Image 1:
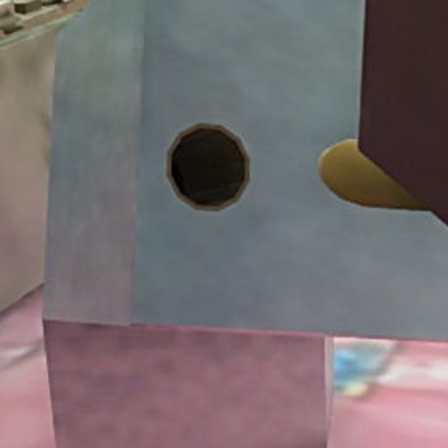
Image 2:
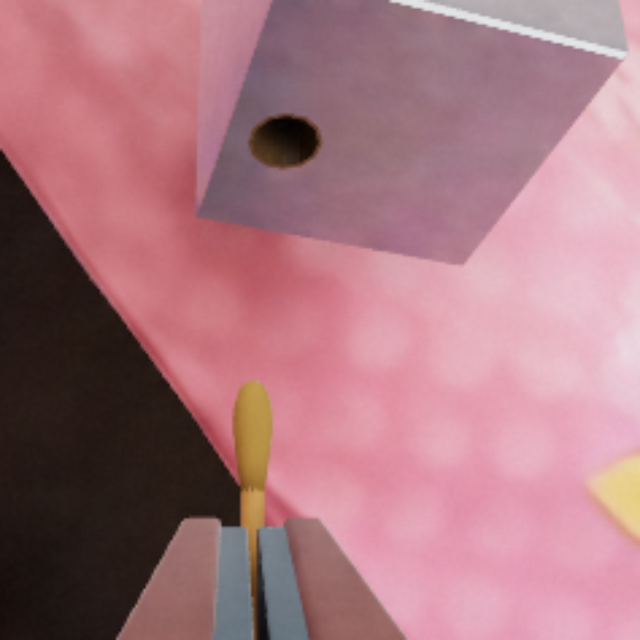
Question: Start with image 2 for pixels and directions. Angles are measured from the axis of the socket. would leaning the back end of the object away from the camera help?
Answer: no

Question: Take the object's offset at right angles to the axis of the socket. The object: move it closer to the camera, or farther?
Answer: Closer

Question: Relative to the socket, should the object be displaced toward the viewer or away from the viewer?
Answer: Toward the viewer

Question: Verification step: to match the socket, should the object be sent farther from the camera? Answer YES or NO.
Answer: NO

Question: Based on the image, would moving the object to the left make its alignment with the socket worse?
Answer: Yes

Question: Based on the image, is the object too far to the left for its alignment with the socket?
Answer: Yes

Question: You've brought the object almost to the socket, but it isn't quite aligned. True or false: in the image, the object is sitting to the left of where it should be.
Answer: True
